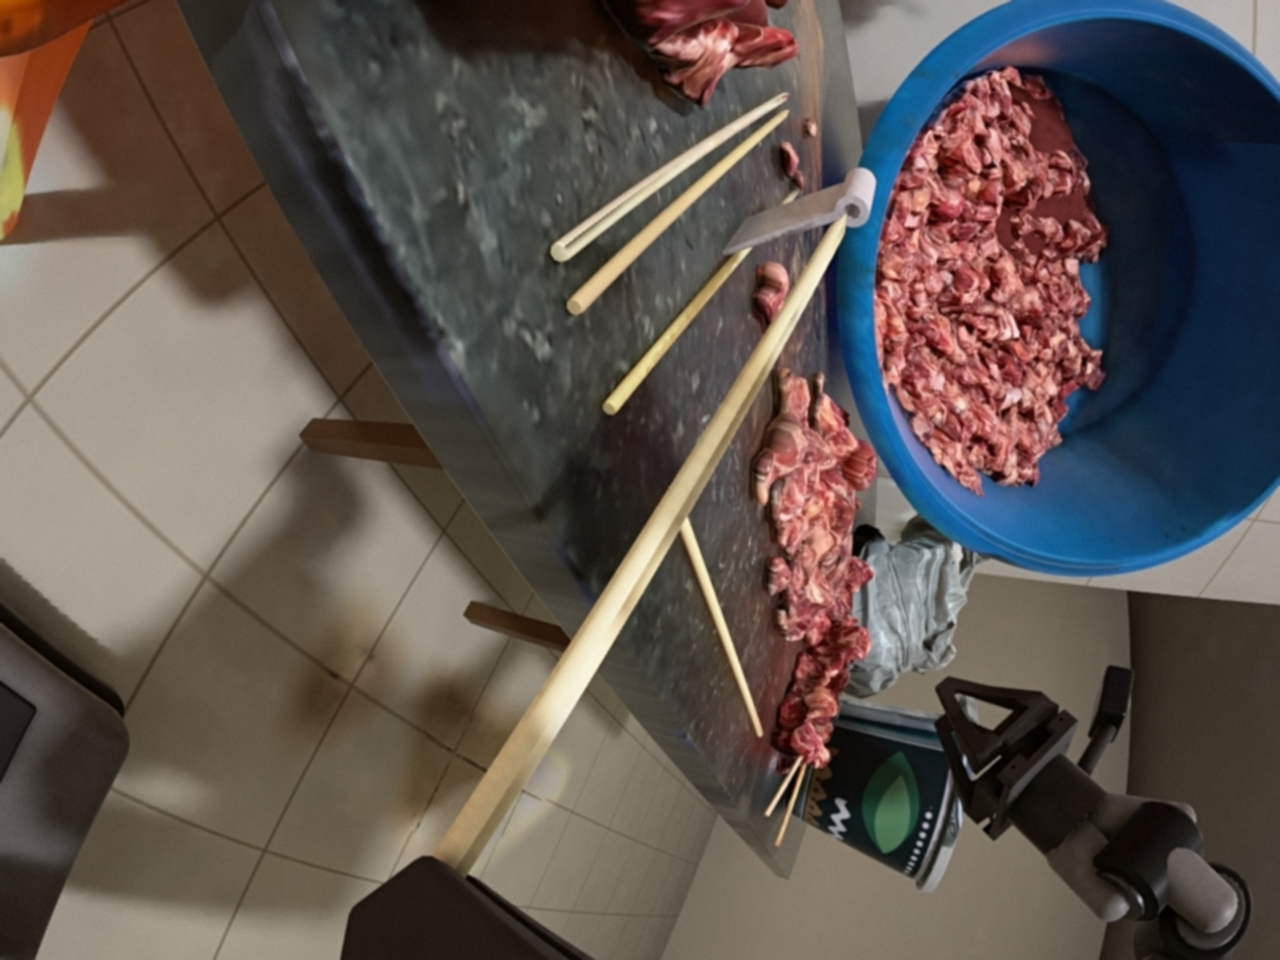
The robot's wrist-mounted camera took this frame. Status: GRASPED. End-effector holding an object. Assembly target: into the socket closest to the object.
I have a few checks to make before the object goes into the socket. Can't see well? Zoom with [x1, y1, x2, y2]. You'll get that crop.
[790, 170, 890, 270]
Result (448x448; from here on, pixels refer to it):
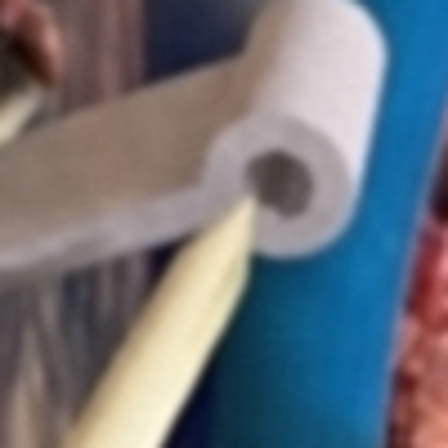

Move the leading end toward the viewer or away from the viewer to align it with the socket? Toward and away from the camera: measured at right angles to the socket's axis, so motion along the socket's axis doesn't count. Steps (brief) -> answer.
Leading end at [250, 201], socket at [278, 185]
Gap along the axis ≈ 7.5 mm
Pushed straight in, it lands at [260, 170]
Its miss has a component of 8.9 px toward the viewer
Scale that way ≈ 12.16 px/mm
Offset = 8.9 / 12.16 = 0.7 mm
Final answer: Away

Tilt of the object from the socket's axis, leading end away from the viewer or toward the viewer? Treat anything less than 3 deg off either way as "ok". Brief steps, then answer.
Leading end at [250, 201]
30 mm back along its center line: [164, 353]
If it were straight, that would be at [201, 352]
The difference has a component of 13.3 px away from the viewer
At about 14.19 px/mm, that's 13.3 / 14.19 = 0.9 mm
Its rear end leans asin(0.9 / 30) = 2° that way, so its leading end points toward the viewer
Final answer: ok

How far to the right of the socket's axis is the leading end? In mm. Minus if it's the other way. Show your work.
Leading end at [250, 201], socket at [278, 185]
Gap along the axis ≈ 7.5 mm
Pushed straight in, it lands at [260, 170]
Its miss has a component of 21.4 px to the left
Scale that way ≈ 13.46 px/mm
Offset = 21.4 / 13.46 = 1.6 mm
Final answer: -1.6

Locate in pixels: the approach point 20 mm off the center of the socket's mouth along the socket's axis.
[250, 276]

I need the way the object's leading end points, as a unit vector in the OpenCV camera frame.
[0.46, -0.67, 0.58]
